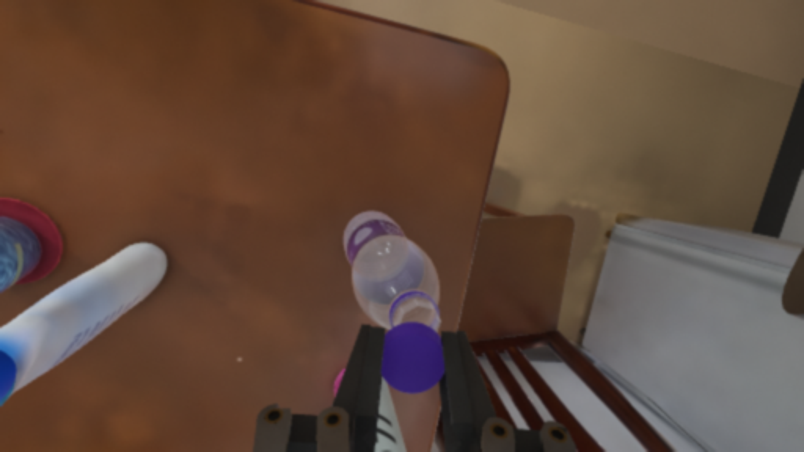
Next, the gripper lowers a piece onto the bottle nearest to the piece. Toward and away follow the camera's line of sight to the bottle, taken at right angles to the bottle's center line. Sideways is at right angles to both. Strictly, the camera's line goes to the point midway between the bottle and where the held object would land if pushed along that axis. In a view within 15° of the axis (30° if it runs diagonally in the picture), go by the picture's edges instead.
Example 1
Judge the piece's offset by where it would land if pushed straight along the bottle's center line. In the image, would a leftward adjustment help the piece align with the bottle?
No

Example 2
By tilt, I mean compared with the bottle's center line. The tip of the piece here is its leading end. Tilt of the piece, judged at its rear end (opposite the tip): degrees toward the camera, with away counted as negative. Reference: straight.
5.7°

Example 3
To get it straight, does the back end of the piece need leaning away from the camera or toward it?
Away from the camera

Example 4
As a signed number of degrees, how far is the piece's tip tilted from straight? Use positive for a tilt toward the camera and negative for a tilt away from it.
-5.7°

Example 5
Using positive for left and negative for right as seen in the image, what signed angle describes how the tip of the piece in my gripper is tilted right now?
-11.9°

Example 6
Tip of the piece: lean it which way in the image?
Left

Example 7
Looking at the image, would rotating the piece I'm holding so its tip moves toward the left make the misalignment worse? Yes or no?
No

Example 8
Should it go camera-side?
No.
